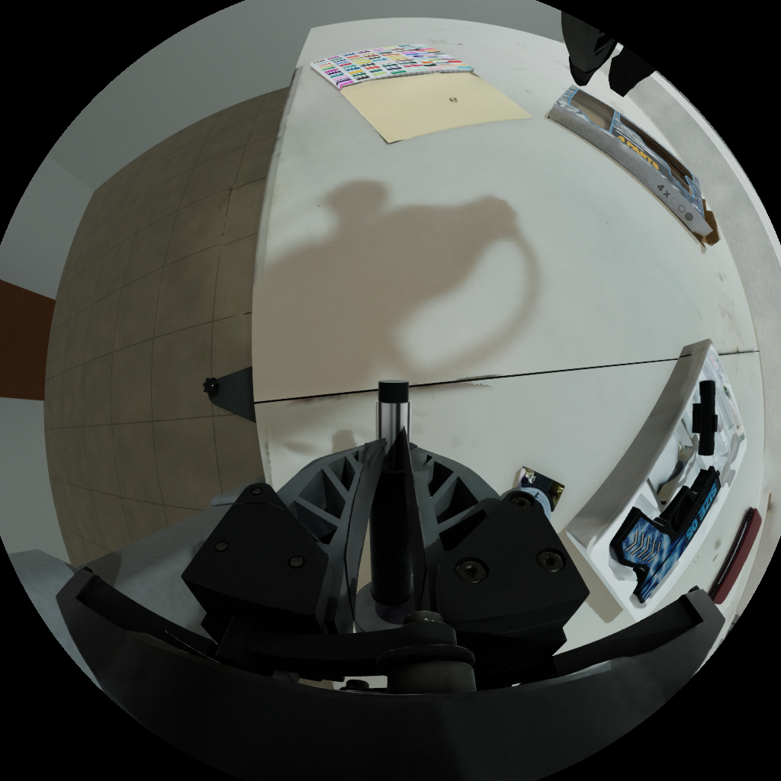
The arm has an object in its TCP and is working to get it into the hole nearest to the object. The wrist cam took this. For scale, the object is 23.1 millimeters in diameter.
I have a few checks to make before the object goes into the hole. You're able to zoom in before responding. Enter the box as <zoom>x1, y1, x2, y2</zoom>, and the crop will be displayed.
<zoom>290, 450, 510, 670</zoom>
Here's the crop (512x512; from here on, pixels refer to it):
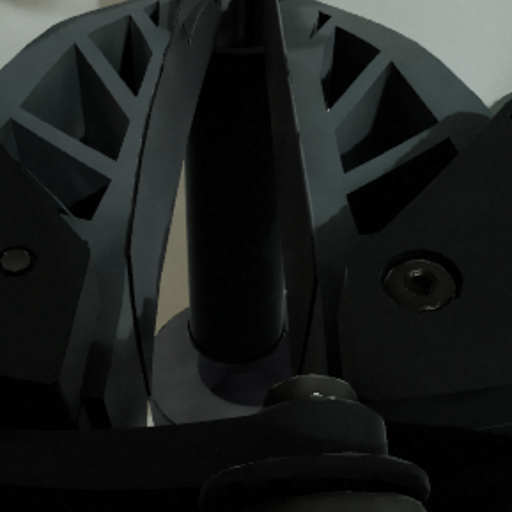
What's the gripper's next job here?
Swing the object's back end 2° closer to the camera, pivoting on its leading end. Move the object 4.3 mm right and 2.7 mm closer to the camera. Then guide it straight in.
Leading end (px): [236, 331]
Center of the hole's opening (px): [254, 362]
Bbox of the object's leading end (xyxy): [187, 299, 284, 365]
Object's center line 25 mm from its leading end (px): [237, 258]
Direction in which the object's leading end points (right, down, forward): [-0.01, 0.99, 0.13]
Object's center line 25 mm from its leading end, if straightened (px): [234, 262]
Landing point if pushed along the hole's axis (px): [237, 355]
